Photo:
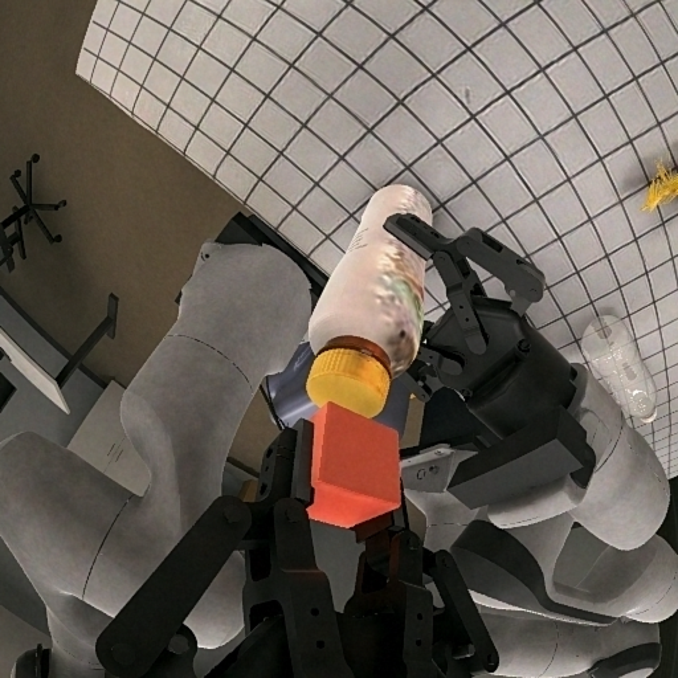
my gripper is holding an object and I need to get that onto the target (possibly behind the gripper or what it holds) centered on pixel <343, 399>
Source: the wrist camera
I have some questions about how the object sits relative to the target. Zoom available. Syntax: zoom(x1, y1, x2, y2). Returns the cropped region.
zoom(250, 340, 470, 560)
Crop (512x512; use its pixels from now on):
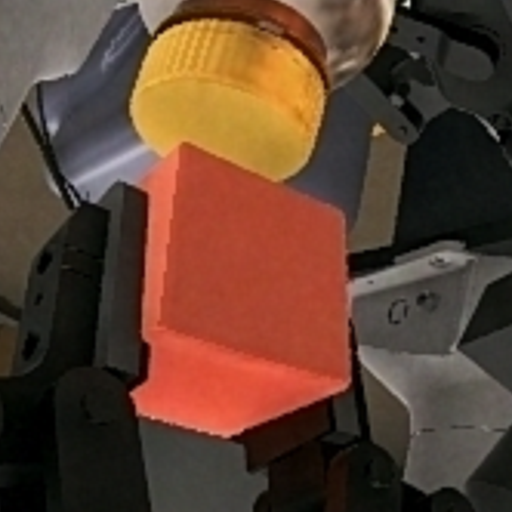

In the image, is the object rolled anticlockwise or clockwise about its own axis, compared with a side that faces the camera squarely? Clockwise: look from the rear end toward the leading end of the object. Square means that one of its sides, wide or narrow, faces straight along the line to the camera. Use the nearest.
Clockwise

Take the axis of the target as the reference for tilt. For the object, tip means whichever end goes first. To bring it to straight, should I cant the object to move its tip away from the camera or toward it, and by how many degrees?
Tip toward the camera, 8°

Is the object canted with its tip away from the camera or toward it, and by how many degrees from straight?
Tip away from the camera, 8°

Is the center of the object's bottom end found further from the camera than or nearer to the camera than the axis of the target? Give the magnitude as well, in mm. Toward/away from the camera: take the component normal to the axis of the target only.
2 mm nearer

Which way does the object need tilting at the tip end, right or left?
Right

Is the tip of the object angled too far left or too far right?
Too far left

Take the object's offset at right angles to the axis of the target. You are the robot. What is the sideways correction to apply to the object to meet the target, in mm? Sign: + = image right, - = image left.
-4 mm

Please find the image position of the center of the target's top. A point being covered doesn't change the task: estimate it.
(216, 138)

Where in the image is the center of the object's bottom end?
(213, 220)

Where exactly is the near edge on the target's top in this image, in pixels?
(232, 85)

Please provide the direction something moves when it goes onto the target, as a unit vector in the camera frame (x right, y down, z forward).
[0.27, -0.70, 0.67]

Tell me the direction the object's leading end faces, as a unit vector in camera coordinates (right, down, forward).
[0.07, -0.64, 0.77]

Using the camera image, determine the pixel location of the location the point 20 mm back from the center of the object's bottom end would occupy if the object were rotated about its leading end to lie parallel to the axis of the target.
(183, 316)

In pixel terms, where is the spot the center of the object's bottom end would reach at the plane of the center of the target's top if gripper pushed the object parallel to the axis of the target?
(238, 139)
